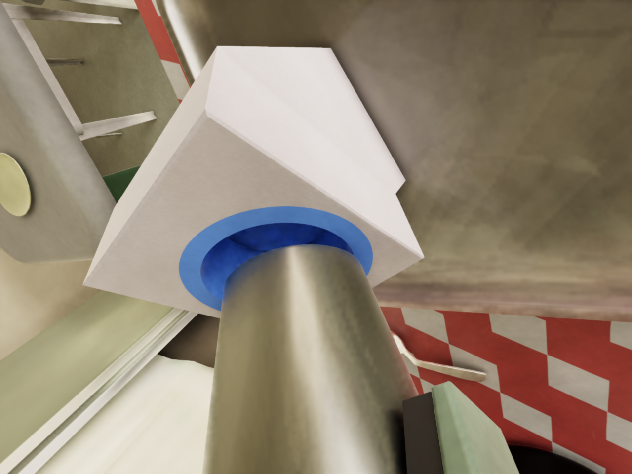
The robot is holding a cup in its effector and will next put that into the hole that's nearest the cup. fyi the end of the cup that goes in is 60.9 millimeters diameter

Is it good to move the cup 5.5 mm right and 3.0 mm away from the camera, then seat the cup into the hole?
No. That move goes the wrong way. Tilt the cup's rear end 2° left and 2° toward the camera, pivoting on its leading end. Move the cup 5.5 mm left and 3.0 mm away from the camera. Then slide it straight in.

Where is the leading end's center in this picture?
(295, 285)

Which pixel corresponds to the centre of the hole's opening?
(280, 274)

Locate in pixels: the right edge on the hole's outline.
(354, 267)

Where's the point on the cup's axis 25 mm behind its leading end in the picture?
(305, 349)

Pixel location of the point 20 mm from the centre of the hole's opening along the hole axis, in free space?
(284, 319)

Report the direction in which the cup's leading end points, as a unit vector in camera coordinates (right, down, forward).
[-0.18, -0.78, 0.60]

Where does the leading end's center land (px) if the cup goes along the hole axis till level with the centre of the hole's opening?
(293, 269)

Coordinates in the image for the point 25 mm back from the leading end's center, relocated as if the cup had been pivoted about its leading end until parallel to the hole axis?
(302, 348)
